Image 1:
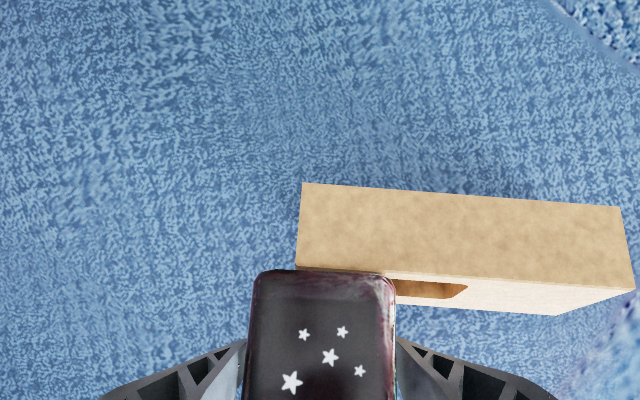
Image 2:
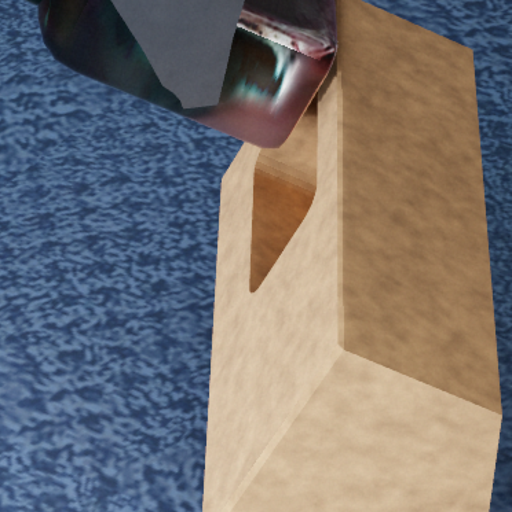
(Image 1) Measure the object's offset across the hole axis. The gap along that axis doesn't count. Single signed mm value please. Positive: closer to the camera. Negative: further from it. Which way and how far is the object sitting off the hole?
11

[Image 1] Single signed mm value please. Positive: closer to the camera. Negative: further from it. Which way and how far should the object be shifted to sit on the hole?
-11

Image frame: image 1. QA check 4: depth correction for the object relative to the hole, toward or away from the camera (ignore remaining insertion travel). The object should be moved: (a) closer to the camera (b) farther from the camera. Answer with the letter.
b

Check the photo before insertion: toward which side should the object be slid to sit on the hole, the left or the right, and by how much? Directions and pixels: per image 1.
The right, 19 mm

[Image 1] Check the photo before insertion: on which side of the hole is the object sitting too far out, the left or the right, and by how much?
The left, 19 mm

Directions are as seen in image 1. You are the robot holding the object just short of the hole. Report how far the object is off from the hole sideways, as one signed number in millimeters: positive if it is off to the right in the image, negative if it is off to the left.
-19 mm
